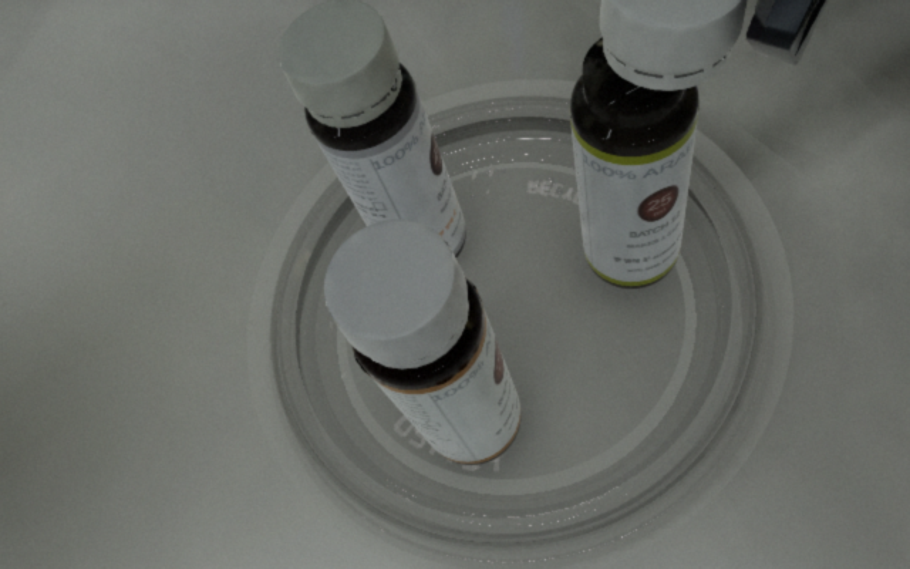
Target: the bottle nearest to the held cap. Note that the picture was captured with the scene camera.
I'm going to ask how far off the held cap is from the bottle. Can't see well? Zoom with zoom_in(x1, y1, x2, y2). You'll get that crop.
zoom_in(510, 0, 770, 260)
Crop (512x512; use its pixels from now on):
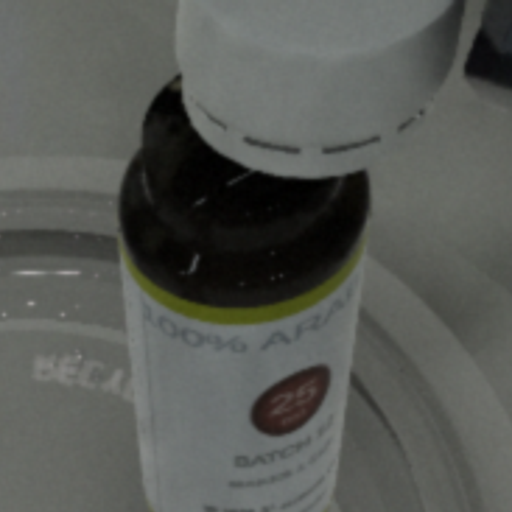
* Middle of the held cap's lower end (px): (307, 85)
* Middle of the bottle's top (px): (242, 128)
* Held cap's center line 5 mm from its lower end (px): (313, 39)
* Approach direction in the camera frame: [0.20, 0.44, 0.88]
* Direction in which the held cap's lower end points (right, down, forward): [0.14, 0.47, 0.87]
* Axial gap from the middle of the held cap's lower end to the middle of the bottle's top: 8.9 mm
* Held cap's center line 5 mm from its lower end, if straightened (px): (310, 41)
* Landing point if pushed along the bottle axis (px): (302, 157)
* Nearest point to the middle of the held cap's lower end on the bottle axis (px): (244, 56)
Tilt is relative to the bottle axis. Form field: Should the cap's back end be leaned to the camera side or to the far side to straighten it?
The back end should be leaned 2° to the camera side.
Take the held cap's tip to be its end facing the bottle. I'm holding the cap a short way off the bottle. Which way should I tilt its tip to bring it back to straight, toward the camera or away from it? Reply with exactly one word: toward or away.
away
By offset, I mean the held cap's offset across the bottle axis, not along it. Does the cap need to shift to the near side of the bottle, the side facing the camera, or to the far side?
far
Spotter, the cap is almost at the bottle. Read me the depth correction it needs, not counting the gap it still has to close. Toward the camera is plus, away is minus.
-3.5 mm
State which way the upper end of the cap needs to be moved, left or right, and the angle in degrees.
Left, 3 degrees
